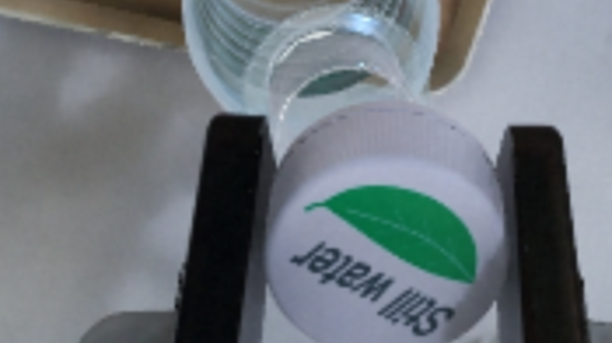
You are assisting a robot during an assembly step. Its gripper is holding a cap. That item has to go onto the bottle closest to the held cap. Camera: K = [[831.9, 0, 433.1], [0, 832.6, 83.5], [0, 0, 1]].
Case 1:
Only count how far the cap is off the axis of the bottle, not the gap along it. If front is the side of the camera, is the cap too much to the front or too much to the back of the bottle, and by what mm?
Too much to the back, 1.7 mm.

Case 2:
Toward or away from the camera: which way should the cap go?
Toward the camera

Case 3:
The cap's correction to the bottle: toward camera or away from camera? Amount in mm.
Toward camera, 1.7 mm.

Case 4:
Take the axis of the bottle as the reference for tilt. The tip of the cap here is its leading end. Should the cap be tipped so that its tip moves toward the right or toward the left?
Its tip should move toward the left.

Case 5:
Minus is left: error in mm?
2.3 mm

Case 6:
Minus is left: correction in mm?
-2.3 mm
